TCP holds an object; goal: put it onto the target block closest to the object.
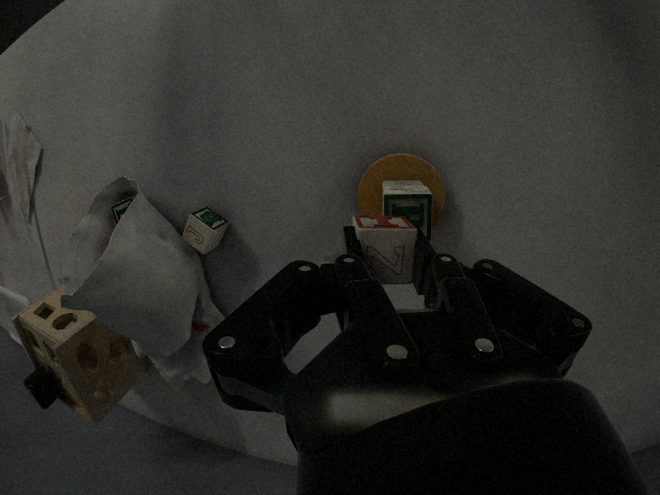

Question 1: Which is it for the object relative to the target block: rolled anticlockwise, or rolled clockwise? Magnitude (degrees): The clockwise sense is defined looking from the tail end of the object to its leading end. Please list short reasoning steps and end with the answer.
Across its leading end, its midline runs from (352, 240) to (402, 240)
Matched to the target block, that would run from (352, 241) to (402, 238)
So it's rolled about 4° clockwise
Answer: Clockwise, 4°
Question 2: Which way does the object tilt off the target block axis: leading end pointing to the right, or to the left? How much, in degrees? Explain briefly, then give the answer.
Leading end at (377, 240)
30 mm back along its center line: (386, 257)
If it were straight, that would be at (375, 259)
The difference has a component of 11.6 px to the right
At about 1.99 px/mm, that's 11.6 / 1.99 = 5.8 mm
Its tail end leans asin(5.8 / 30) = 11° that way, so its leading end points to the left
Answer: Left, 11°
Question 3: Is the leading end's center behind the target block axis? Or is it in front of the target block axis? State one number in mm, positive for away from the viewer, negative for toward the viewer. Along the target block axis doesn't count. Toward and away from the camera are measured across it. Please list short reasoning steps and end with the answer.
Leading end at (377, 240), target block at (408, 217)
Gap along the axis ≈ 9.7 mm
Pushed straight on, it lands at (378, 235)
Its miss has a component of 16.2 px away from the viewer
Scale that way ≈ 1.57 px/mm
Offset = 16.2 / 1.57 = 10.3 mm
Answer: 10.3
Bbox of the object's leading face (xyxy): [351, 214, 403, 264]
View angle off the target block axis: 15°
